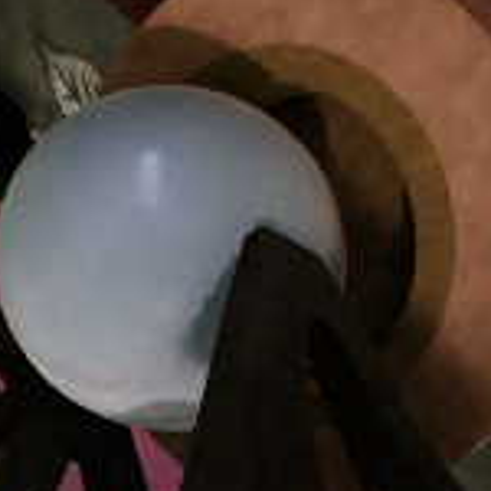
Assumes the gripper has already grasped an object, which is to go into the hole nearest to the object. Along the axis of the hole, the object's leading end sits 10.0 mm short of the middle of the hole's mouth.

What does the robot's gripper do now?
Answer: Shift the object 1 mm up in the image and 6 mm toward the camera. Then guide it straight in.
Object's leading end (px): (213,254)
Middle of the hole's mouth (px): (266,243)
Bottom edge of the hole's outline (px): (281,400)
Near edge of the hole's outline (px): (415,228)
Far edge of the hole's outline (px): (146,255)
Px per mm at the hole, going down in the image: 5.2
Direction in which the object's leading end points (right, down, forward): [0.58, -0.16, 0.80]
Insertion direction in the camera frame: [0.58, -0.13, 0.81]
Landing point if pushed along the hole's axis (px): (243,250)
